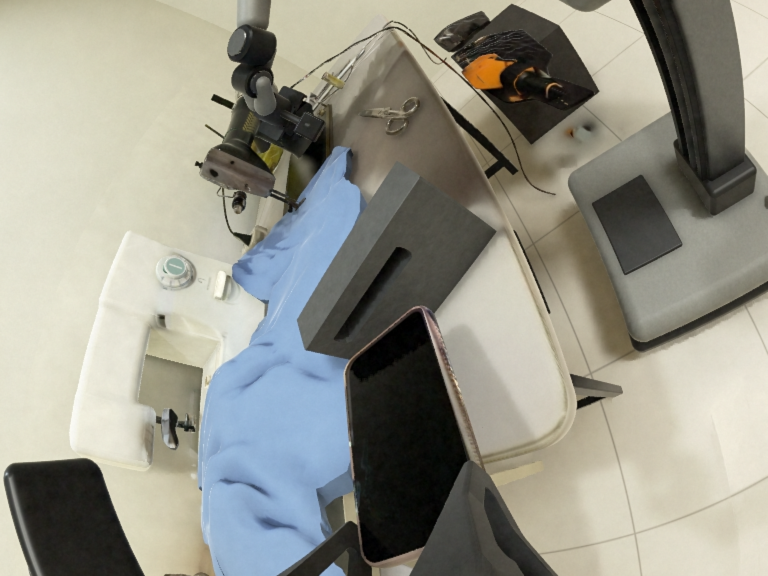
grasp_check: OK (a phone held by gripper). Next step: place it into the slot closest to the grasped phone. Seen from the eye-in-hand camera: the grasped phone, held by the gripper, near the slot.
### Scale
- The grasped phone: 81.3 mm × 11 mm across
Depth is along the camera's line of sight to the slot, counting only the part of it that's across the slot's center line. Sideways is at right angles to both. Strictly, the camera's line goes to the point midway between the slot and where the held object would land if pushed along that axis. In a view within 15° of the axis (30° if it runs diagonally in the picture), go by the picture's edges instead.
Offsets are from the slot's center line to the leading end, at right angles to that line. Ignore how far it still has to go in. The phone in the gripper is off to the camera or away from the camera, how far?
Away from the camera, 23.5 mm.
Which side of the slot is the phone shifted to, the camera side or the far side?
The far side, 23.5 mm.
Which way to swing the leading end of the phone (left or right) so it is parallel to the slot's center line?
Left
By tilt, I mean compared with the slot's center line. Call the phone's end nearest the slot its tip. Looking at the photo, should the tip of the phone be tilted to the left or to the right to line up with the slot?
To the left.
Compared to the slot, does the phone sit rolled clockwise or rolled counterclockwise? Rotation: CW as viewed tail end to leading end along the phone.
Clockwise
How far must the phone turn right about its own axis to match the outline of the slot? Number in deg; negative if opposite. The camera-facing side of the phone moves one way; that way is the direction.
-11
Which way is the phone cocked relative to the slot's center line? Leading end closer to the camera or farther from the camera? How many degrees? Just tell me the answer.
Farther, 9 degrees
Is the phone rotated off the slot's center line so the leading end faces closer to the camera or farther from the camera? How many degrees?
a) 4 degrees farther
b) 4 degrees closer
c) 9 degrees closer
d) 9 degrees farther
d
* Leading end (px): (384, 336)
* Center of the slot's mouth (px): (371, 298)
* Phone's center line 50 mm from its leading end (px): (394, 390)
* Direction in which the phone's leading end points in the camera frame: [-0.12, -0.54, 0.83]
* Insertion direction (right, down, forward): [-0.36, -0.57, 0.74]
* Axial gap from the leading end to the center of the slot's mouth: 15.7 mm
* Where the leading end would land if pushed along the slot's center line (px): (377, 322)
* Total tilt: 15 degrees
